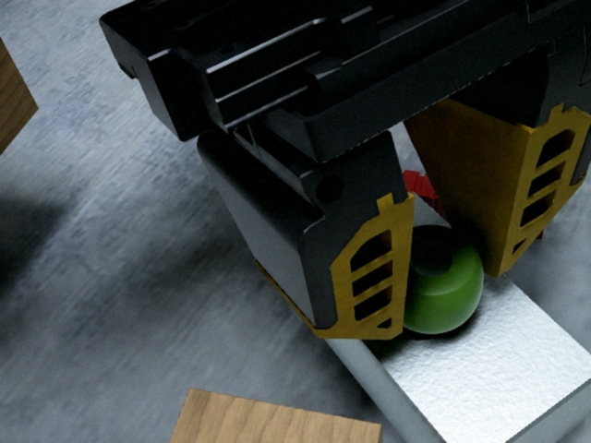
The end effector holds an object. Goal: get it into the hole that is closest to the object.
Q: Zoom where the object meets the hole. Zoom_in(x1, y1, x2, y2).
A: zoom_in(310, 200, 530, 420)
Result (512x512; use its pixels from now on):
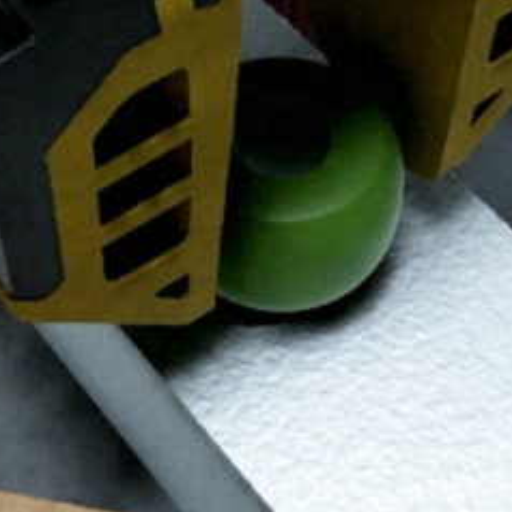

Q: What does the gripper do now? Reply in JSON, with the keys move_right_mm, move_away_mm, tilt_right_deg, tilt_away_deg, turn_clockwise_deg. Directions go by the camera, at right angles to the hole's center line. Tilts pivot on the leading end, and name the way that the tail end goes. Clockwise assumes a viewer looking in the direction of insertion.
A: {"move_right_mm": -3.5, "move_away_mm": 4.1, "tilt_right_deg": -1, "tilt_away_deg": 1, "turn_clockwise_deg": 0}

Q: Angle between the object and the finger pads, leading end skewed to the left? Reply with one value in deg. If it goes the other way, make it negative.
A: 0

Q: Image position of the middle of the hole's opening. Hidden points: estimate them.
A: (248, 218)

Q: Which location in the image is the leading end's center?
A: (276, 226)

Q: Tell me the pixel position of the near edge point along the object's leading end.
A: (274, 317)

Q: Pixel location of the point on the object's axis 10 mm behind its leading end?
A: (278, 182)

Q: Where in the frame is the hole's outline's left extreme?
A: (126, 213)

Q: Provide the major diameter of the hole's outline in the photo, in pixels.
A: 248

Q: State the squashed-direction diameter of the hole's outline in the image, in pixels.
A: 205

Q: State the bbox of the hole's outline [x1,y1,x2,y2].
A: [127, 120, 374, 325]

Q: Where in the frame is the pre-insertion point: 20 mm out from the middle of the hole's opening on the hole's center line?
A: (249, 126)

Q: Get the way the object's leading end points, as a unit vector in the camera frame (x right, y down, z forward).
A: [0.12, 0.61, 0.78]

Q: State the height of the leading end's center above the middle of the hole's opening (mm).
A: 4.8

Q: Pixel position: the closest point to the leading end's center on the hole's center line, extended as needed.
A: (249, 197)

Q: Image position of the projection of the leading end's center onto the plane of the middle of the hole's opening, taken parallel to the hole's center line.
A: (275, 247)

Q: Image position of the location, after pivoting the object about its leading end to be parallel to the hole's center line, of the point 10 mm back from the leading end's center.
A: (278, 181)
